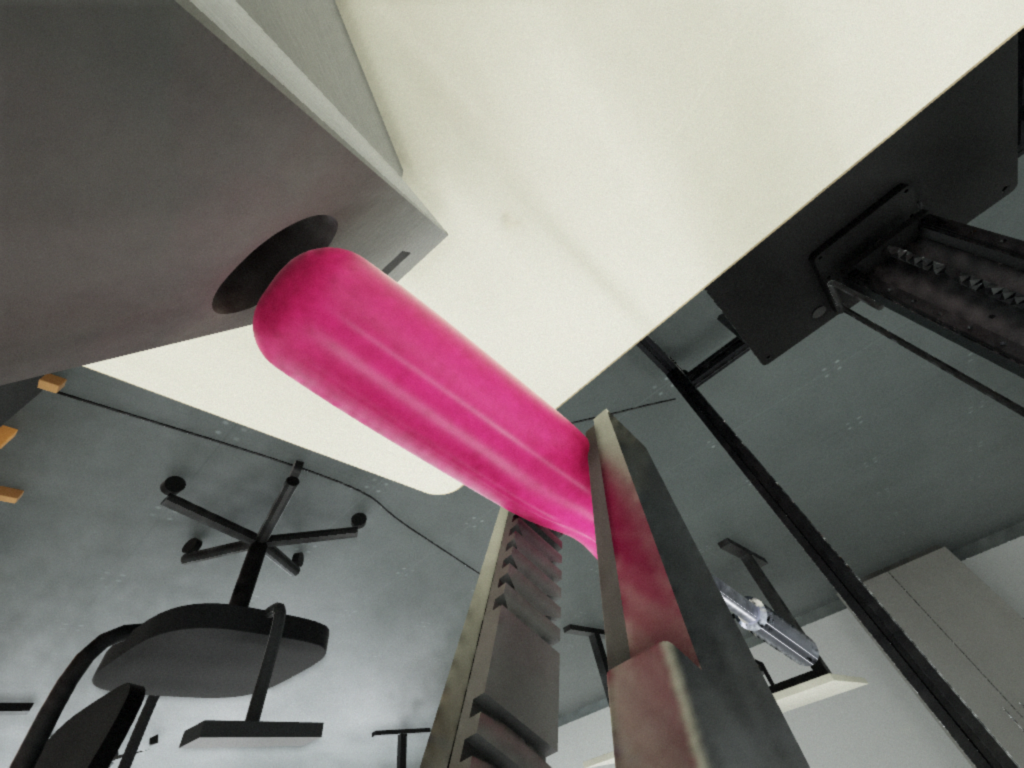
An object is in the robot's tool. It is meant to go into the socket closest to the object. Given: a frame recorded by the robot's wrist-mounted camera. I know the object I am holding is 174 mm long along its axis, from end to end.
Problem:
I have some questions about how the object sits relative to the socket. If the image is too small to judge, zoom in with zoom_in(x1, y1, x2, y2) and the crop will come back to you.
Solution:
zoom_in(110, 140, 680, 710)
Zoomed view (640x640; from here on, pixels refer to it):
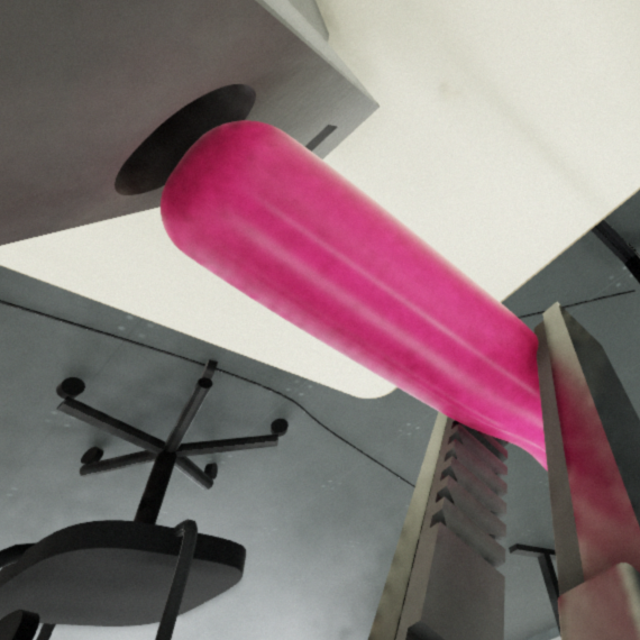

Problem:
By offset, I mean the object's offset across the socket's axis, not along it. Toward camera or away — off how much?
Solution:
3.1 mm toward the camera.

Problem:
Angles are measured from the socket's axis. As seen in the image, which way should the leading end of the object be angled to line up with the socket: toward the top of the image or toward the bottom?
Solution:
top

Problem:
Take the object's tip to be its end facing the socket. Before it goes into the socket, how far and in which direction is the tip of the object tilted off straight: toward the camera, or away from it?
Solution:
4° toward the camera

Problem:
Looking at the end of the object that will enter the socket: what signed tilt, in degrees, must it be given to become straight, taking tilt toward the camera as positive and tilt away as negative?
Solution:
-4°

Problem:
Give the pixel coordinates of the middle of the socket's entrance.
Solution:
(191, 141)

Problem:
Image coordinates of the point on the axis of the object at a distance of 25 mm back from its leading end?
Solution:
(342, 266)

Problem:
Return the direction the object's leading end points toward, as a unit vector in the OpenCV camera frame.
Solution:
[-0.73, -0.57, -0.37]

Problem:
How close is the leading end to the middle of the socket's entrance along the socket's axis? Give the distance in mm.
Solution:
1.9 mm

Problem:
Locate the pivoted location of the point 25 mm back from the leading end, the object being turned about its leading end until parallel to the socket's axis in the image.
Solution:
(322, 290)
